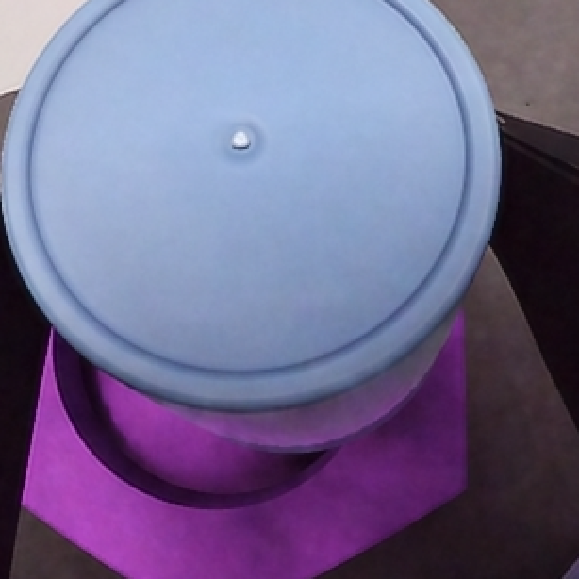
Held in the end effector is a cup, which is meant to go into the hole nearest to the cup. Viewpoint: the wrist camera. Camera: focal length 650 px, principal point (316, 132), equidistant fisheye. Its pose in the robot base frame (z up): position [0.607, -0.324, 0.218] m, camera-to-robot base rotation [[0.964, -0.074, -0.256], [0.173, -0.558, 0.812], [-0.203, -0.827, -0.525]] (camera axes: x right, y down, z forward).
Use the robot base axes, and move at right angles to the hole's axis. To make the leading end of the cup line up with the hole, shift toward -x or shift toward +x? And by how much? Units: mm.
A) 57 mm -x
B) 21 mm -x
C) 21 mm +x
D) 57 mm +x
B
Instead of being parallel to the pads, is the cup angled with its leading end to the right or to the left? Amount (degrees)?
1 deg right
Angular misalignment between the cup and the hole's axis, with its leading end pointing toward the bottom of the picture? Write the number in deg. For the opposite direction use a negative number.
3
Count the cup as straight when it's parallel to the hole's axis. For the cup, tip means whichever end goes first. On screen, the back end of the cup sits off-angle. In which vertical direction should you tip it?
Down
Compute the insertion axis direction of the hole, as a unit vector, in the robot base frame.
[-0.27, 0.57, -0.78]
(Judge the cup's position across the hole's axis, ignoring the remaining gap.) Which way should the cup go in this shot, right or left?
It should go left.
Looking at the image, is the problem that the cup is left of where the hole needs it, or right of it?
It's right of it.
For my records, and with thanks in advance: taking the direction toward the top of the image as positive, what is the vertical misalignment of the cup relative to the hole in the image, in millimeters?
+15 mm
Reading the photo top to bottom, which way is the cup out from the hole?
Toward the top
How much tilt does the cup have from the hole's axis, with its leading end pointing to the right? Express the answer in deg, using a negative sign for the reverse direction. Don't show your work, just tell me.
1
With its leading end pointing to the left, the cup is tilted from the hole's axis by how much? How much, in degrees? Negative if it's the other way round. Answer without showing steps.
-1
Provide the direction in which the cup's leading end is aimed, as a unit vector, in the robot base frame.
[-0.25, 0.53, -0.81]
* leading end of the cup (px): (289, 294)
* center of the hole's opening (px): (206, 348)
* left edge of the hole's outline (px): (52, 338)
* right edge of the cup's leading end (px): (447, 291)
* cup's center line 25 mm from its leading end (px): (284, 277)
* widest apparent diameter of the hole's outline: 323 px
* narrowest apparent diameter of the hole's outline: 316 px
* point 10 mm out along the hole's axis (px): (200, 348)
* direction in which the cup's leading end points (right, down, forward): [0.01, 0.39, 0.92]
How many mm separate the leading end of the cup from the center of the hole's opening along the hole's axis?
Hard to tell when looking along the axis: roughly 0 to 19 mm. A side view would help.
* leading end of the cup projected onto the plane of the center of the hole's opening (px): (290, 295)
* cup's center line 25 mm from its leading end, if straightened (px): (286, 282)
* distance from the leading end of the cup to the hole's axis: 27 mm
